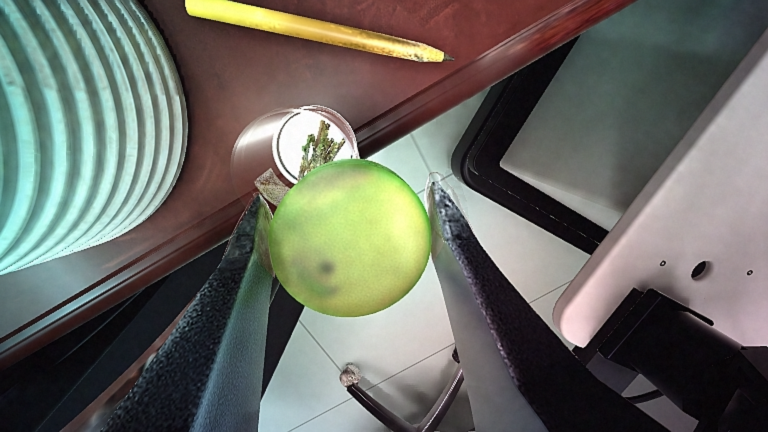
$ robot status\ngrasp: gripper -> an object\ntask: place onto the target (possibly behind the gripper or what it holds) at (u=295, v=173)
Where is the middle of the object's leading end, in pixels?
[352, 229]
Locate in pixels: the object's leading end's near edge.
[367, 159]
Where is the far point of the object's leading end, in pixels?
[338, 291]
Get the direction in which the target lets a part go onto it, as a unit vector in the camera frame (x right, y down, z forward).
[-0.12, -0.33, 0.94]
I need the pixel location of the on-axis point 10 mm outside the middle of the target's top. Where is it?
[291, 180]
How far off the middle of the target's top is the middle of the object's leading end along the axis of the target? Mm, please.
Hard to tell when looking along the axis: roughly 6 to 19 mm. A side view would settle it.
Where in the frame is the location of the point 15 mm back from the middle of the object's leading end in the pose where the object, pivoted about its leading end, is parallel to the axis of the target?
[354, 246]
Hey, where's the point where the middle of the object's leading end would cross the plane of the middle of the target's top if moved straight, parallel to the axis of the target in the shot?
[351, 219]
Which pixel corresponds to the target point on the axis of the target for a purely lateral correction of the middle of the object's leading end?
[291, 180]
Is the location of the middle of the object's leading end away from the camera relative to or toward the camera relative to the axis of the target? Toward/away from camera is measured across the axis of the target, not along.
Away
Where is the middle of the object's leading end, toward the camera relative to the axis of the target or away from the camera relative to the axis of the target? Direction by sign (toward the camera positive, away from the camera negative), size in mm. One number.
-13.1
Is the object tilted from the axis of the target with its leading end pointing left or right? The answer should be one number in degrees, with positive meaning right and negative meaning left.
+1.0
